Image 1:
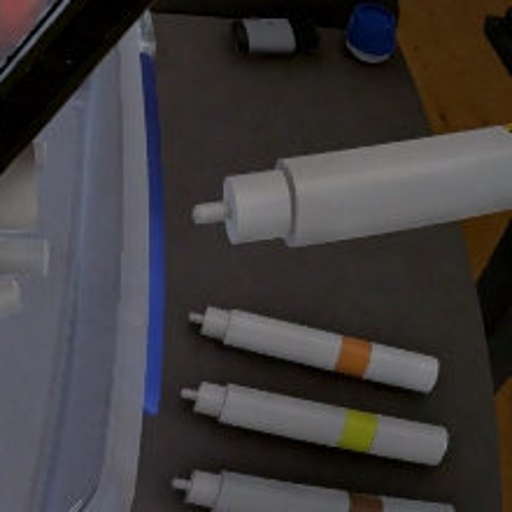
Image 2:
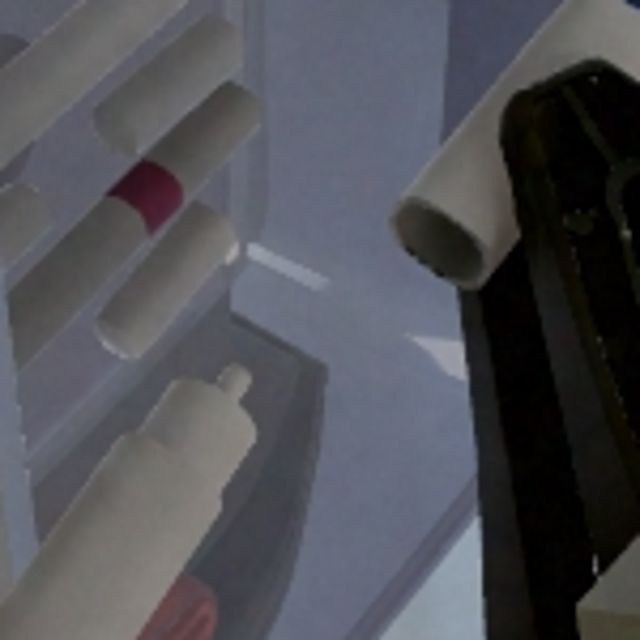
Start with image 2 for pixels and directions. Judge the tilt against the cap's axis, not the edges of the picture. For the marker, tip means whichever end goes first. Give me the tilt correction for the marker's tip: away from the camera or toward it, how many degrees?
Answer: Toward the camera, 5°

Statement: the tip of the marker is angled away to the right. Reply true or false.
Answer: false

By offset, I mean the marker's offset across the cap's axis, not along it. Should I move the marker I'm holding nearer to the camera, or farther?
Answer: I should move it nearer.

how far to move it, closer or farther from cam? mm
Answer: closer, 3 mm

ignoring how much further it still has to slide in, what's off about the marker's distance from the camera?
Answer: it's too far

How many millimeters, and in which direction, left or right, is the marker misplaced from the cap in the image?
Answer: 8 mm, left

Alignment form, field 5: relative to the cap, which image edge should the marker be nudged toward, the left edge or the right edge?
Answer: Right edge
